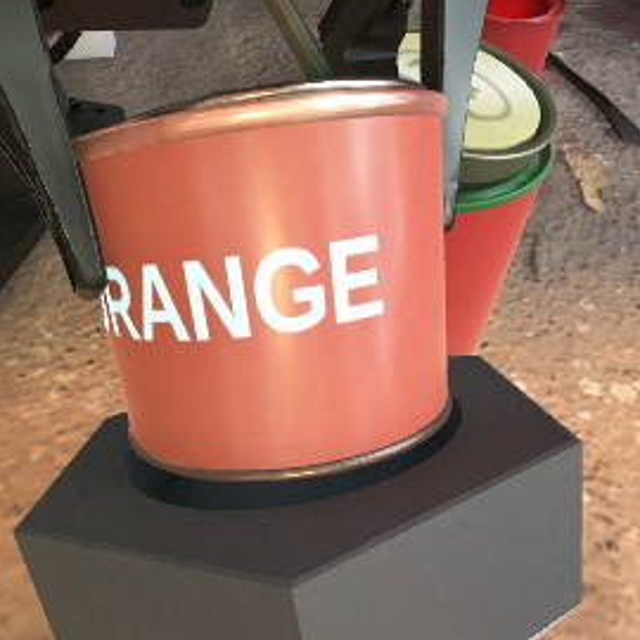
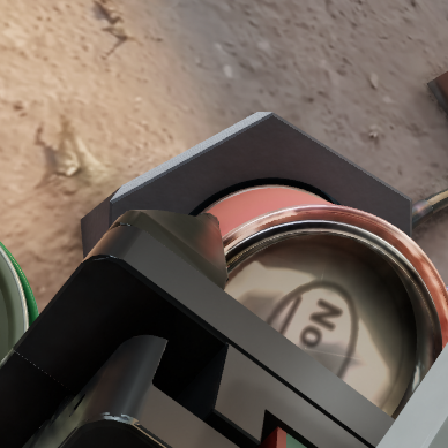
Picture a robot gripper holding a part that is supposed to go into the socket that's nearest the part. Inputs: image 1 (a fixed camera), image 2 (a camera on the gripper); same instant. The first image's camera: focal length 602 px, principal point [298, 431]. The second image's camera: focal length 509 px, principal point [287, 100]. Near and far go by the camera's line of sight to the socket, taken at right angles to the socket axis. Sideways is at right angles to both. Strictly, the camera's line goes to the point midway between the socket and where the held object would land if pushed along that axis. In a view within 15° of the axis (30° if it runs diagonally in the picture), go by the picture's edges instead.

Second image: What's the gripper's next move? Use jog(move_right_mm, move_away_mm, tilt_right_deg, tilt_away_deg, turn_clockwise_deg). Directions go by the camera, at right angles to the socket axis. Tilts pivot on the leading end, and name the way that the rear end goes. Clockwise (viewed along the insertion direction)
jog(0.2, 0.5, -1, 3, 0)
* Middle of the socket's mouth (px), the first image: [290, 425]
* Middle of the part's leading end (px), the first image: [289, 409]
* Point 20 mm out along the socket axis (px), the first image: [276, 349]
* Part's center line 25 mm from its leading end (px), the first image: [277, 311]
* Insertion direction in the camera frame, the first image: [0.17, 0.92, 0.36]
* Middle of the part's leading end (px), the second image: [269, 292]
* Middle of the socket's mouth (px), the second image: [267, 289]
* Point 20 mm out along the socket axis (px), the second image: [277, 309]
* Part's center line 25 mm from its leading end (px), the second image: [281, 315]
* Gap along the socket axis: 4.3 mm
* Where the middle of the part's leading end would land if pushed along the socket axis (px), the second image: [267, 288]
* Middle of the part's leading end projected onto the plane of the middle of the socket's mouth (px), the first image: [291, 424]
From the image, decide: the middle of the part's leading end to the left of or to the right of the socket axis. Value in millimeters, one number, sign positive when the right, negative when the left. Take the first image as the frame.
0.5
